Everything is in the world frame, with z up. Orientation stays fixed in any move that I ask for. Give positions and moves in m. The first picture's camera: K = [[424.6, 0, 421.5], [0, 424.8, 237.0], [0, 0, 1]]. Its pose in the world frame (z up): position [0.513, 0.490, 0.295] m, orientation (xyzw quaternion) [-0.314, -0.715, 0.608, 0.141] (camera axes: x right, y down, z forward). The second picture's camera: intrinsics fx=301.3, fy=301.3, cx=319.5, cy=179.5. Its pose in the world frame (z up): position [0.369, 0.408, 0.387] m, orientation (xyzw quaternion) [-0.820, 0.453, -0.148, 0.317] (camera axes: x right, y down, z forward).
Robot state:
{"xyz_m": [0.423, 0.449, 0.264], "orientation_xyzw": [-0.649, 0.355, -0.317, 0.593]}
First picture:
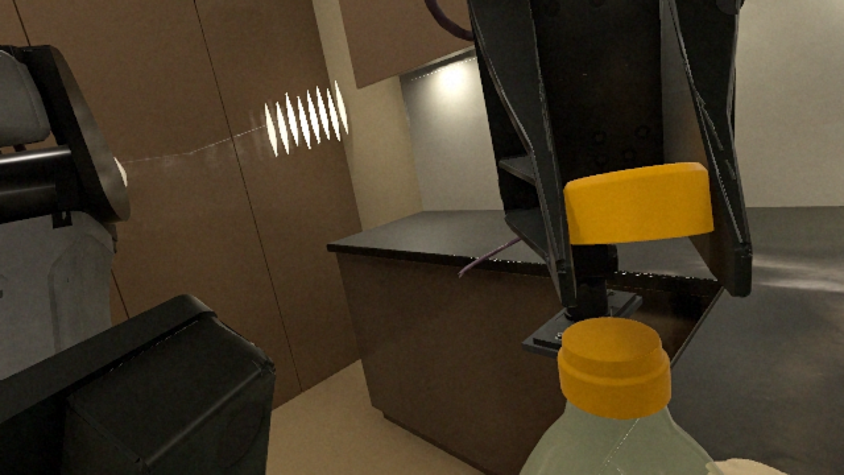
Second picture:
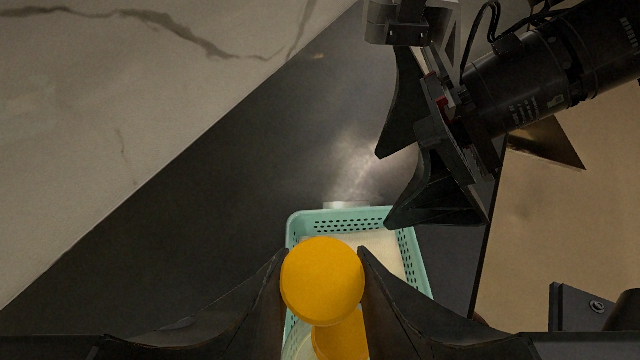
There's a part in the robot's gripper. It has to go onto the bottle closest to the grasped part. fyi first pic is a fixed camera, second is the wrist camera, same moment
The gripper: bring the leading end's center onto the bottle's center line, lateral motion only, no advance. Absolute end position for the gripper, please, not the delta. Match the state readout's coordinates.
[0.419, 0.437, 0.264]
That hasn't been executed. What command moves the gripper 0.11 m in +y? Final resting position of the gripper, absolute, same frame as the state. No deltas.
[0.423, 0.559, 0.264]
